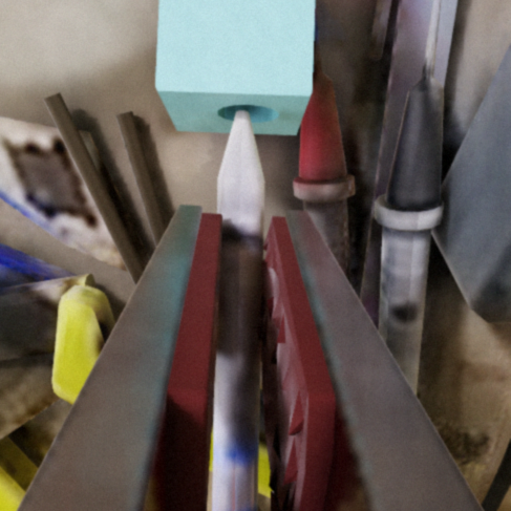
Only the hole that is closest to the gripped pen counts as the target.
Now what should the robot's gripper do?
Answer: Tilt the gripped pen's back end 6° closer to the camera, pivoting on its leading end. Shift the gripped pen 0.9 mm right and 3.0 mm farther from the camera. Then guide it straight in.
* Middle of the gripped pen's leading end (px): (242, 110)
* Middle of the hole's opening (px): (248, 114)
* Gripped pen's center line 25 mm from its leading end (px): (239, 273)
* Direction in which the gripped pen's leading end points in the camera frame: [0.02, -1.00, -0.06]
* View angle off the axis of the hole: 73°
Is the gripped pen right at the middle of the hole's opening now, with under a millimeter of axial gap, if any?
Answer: Yes
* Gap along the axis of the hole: 0.4 mm
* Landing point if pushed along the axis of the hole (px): (242, 108)
